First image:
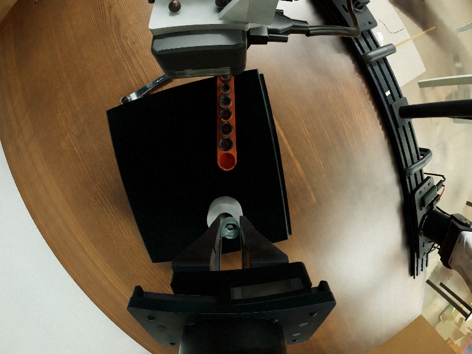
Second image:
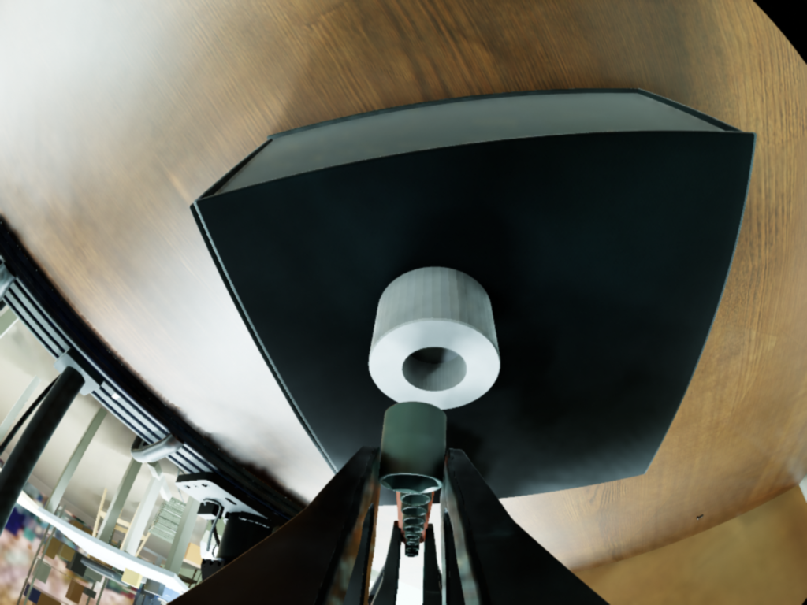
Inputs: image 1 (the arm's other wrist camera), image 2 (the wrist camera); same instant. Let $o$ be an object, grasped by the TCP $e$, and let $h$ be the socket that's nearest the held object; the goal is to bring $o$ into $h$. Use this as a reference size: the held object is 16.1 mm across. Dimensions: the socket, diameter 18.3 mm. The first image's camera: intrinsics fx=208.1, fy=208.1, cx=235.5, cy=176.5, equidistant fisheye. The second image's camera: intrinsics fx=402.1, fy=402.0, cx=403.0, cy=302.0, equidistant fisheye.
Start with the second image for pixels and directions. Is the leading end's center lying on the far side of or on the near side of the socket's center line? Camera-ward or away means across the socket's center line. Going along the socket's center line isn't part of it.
far side
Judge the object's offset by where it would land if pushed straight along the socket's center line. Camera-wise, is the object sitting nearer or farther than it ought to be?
farther
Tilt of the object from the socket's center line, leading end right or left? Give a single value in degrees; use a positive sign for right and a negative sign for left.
1
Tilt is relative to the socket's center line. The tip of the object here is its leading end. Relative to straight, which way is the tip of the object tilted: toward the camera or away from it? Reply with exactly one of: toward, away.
toward
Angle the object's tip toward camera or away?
away
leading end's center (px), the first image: (229, 224)
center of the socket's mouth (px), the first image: (225, 220)
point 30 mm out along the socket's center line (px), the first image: (224, 234)
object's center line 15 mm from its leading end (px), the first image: (230, 229)
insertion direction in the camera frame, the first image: [-0.04, -0.20, 0.98]
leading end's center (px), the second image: (415, 415)
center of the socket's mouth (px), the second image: (434, 370)
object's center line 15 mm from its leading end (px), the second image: (411, 468)
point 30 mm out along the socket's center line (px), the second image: (433, 463)
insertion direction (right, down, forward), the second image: [0.06, -0.60, 0.79]
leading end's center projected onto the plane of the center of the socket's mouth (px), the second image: (417, 375)
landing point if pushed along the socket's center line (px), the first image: (229, 218)
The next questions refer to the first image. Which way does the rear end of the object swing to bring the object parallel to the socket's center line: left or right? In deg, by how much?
left, 1°
